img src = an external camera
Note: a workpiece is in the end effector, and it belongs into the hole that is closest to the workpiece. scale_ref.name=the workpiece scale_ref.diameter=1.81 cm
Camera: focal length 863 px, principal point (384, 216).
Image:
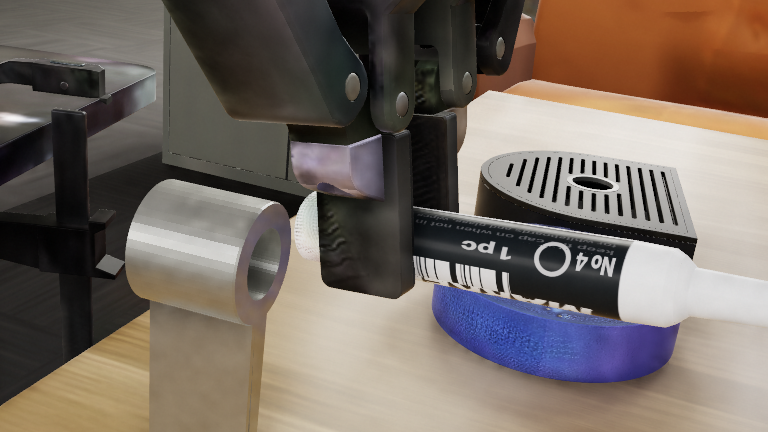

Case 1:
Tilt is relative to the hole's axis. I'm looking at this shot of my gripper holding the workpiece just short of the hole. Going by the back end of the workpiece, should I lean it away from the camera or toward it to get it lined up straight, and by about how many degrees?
Away from the camera, 15°

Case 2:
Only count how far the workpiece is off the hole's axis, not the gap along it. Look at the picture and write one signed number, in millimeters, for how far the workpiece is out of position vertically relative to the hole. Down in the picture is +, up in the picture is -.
-12.9 mm

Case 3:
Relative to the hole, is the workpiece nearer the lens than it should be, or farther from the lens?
Nearer

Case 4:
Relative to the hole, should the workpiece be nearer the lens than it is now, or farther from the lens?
Farther

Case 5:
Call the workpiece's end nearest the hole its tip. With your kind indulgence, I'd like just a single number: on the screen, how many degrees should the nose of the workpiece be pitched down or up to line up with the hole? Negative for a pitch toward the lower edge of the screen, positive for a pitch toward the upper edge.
+2°

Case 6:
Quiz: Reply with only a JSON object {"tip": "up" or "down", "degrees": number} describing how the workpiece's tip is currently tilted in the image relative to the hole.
{"tip": "down", "degrees": 2}

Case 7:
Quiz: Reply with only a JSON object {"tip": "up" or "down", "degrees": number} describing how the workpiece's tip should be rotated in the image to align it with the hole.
{"tip": "up", "degrees": 2}
